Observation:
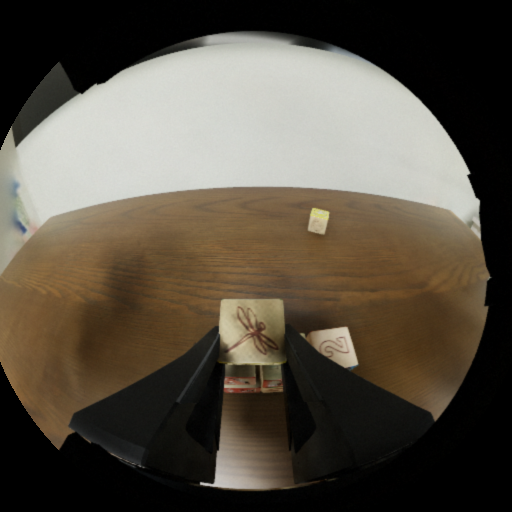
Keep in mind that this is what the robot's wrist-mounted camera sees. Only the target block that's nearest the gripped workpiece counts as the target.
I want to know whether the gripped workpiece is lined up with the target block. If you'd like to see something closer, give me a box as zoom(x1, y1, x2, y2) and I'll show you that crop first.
zoom(170, 260, 320, 410)
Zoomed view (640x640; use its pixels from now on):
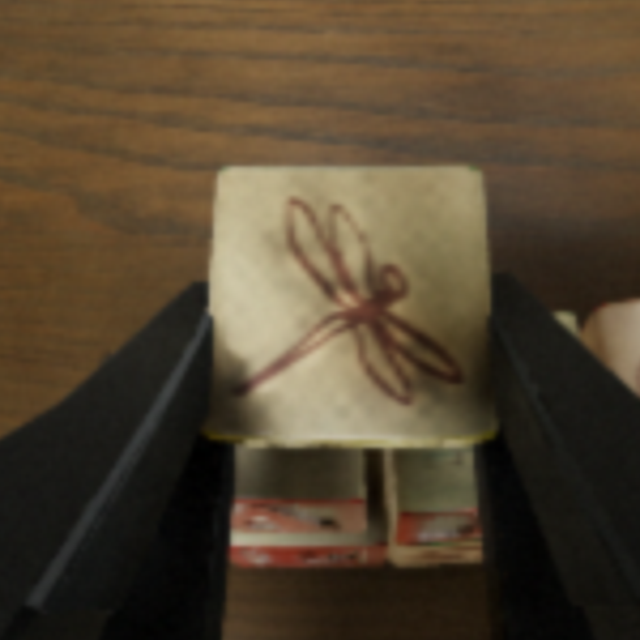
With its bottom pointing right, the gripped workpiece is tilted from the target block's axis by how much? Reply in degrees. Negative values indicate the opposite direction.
4
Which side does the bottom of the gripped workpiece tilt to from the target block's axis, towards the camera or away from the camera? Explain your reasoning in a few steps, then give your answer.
If it were straight, the gripped workpiece would be seen about 23° from end-on
It's seen about 9° from end-on
Its top leans 23 - 9 = 14° towards the camera, so its bottom points away from the camera
So: Away
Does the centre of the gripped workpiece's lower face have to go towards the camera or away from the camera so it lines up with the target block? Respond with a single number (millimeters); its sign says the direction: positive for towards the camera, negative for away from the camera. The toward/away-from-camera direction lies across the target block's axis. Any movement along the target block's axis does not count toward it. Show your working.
Bottom at [356, 342], target block at [259, 402]
Gap along the axis ≈ 9.8 mm
Pushed straight on, it lands at [356, 366]
Its miss has a component of 19.2 px away from the camera
Scale that way ≈ 6.23 px/mm
Offset = 19.2 / 6.23 = 3.1 mm
So: 3.1
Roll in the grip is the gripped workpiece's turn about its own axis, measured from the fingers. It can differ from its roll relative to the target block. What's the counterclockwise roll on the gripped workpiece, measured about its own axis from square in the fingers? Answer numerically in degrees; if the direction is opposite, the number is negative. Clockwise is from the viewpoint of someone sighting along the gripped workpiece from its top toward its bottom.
-1
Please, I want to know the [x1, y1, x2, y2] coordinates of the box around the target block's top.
[152, 307, 361, 502]
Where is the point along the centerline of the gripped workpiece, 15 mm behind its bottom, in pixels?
[352, 323]
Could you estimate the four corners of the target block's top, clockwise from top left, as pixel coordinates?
[171, 307], [358, 310], [361, 502], [152, 494]
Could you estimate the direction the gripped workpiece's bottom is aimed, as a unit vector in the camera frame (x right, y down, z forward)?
[0.01, 0.56, 0.83]
